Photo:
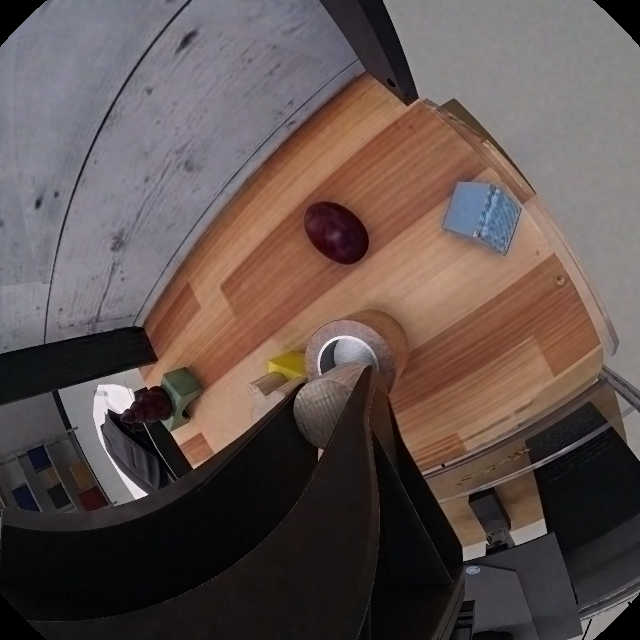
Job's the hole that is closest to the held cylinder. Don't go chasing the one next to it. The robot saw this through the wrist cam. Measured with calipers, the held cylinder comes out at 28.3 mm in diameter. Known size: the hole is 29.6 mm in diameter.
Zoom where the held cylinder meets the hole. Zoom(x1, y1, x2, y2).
zoom(280, 310, 450, 480)
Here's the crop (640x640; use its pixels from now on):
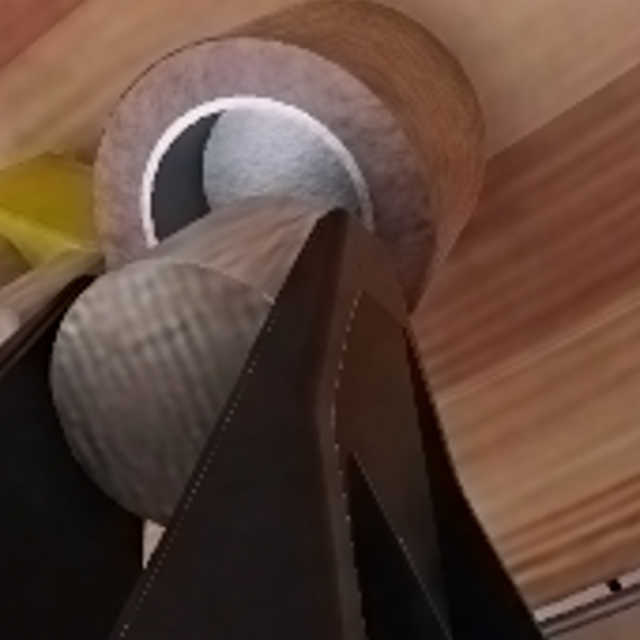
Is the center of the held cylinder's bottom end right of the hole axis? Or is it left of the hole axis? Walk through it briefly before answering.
Leading end at [279, 310], hole at [252, 218]
Gap along the axis ≈ 14.1 mm
Pushed straight in, it lands at [316, 269]
Its miss has a component of 66.2 px right
Scale that way ≈ 7.37 px/mm
Offset = 66.2 / 7.37 = 9.0 mm
Answer: Right
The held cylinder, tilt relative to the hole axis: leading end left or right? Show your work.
Leading end at [279, 310]
30 mm back along its center line: [181, 404]
If it were straight, that would be at [171, 425]
The difference has a component of 9.9 px right
At about 10.0 px/mm, that's 9.9 / 10.0 = 1.0 mm
Its tail end leans asin(1.0 / 30) = 2° that way, so its leading end points left
Answer: Left
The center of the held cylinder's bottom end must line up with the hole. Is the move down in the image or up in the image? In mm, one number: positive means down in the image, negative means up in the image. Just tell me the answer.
-5.7
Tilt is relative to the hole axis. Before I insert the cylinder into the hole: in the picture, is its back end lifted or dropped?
Lifted
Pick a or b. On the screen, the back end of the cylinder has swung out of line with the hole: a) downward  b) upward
b
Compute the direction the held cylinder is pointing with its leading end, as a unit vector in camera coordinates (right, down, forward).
[0.41, -0.07, 0.91]
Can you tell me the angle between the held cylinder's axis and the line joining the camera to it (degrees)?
25
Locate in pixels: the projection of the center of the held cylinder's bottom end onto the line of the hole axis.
[210, 253]
